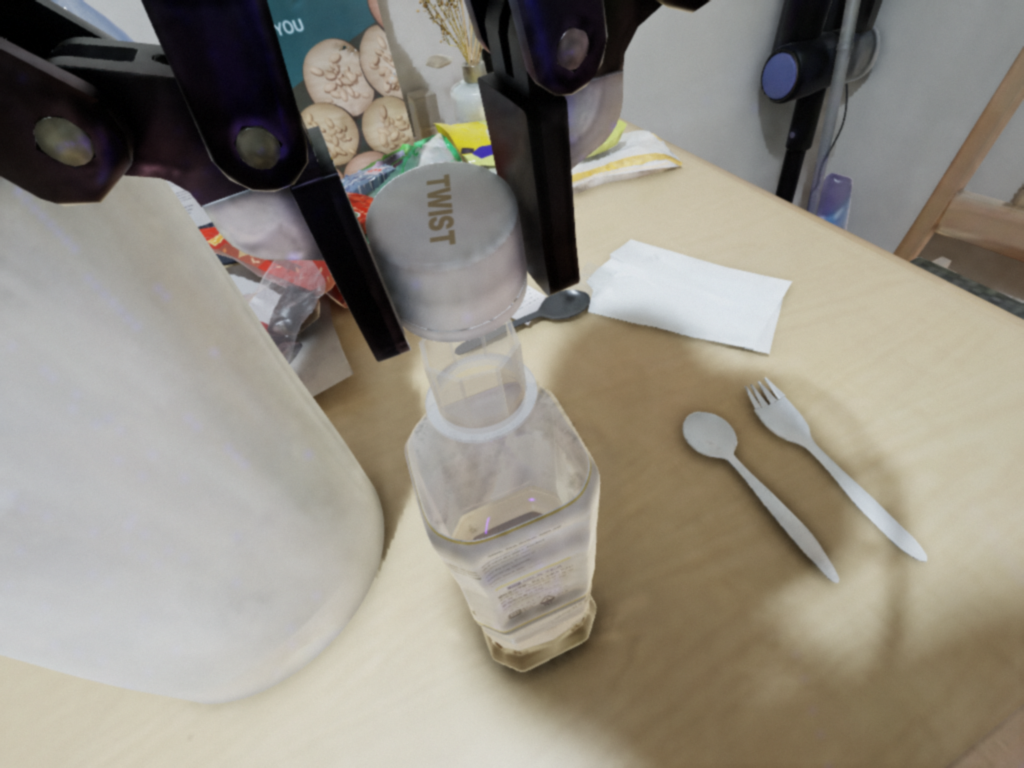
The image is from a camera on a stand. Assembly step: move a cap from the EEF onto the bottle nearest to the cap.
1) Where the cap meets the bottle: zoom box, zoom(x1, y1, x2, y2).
zoom(330, 160, 660, 490)
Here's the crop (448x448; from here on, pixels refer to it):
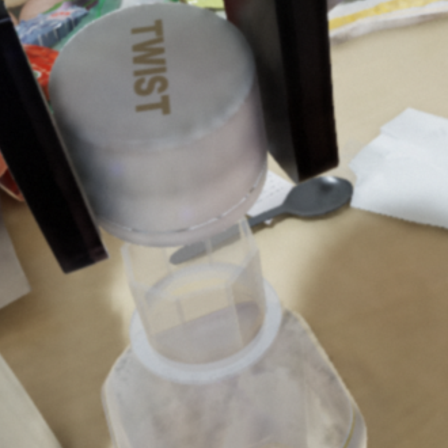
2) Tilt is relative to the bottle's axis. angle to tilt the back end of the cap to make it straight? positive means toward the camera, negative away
-13°
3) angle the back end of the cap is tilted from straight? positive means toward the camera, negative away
+13°
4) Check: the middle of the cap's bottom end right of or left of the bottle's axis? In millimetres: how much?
Right, 1 mm
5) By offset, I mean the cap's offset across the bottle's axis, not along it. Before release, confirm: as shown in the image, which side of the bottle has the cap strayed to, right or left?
Right
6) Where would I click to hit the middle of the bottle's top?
[188, 248]
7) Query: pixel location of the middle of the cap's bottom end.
[173, 168]
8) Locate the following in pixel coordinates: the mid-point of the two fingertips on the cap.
[186, 189]
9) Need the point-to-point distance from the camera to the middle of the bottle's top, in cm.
12.5 cm
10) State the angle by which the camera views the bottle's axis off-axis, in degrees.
48°
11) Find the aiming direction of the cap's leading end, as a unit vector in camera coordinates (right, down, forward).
[0.06, 0.48, 0.87]
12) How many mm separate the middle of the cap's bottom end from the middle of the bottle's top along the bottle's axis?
18 mm
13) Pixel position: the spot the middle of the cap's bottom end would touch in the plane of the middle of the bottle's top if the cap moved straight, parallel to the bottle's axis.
[191, 247]
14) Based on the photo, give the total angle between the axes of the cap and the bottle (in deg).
13°
